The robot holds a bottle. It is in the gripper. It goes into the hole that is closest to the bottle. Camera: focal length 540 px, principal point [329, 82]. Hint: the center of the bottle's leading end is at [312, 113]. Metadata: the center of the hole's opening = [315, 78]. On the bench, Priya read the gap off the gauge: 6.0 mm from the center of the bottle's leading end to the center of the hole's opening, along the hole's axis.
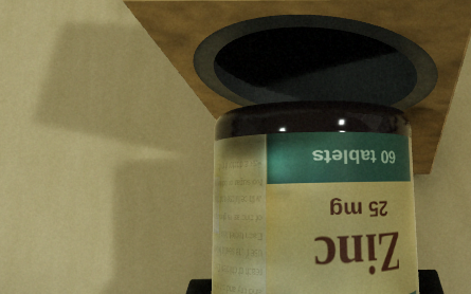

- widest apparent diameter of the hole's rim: 204 px
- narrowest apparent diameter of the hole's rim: 87 px
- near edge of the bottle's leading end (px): [316, 97]
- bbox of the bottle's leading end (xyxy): [218, 98, 405, 124]
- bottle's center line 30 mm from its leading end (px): [315, 240]
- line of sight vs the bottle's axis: 82 degrees
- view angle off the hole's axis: 65 degrees
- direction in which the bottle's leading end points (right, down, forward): [-0.02, -0.98, 0.20]
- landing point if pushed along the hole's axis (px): [314, 91]
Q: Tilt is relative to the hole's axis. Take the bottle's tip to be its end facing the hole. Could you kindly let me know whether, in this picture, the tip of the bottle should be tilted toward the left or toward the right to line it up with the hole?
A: The tip should be tilted toward the right.
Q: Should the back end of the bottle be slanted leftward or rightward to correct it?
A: It should be slanted leftward.
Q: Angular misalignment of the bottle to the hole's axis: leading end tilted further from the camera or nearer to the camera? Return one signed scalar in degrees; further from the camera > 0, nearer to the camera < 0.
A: -13
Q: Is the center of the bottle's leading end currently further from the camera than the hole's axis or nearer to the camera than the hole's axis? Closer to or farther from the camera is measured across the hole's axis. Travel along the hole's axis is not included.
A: further
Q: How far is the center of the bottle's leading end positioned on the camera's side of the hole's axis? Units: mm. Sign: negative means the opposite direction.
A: -7.3
